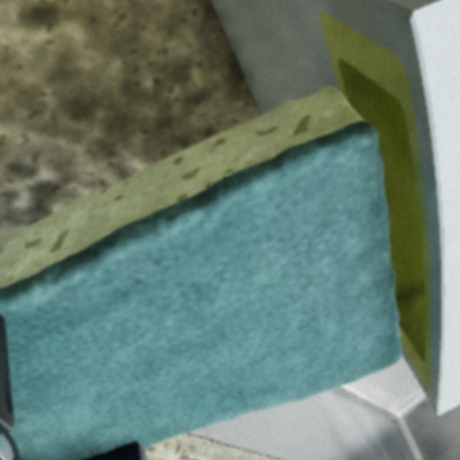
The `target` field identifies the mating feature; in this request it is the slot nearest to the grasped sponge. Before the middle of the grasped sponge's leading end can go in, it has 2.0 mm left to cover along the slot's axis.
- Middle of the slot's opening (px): (393, 229)
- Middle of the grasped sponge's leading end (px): (383, 237)
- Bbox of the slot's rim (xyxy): [338, 58, 425, 359]
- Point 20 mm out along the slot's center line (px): (314, 269)
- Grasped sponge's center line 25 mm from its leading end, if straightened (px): (284, 287)
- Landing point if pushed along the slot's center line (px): (390, 233)

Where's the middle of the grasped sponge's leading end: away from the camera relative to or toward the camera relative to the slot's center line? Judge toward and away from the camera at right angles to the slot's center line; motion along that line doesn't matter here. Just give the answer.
Away

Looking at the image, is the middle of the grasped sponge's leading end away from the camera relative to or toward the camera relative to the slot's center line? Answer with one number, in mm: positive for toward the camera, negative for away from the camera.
-3

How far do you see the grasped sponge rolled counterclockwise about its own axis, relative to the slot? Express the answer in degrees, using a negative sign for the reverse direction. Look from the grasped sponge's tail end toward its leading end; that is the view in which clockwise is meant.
0

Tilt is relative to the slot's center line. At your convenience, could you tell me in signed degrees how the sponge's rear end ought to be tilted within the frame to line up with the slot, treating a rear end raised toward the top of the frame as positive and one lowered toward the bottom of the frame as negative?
-4°

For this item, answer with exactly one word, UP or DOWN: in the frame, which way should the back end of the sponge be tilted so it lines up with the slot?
DOWN

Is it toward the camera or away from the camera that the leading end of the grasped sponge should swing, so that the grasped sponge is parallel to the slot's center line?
Away

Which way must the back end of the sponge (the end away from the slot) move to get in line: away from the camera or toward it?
Toward it

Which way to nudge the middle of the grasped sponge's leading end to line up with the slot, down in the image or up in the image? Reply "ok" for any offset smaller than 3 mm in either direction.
ok
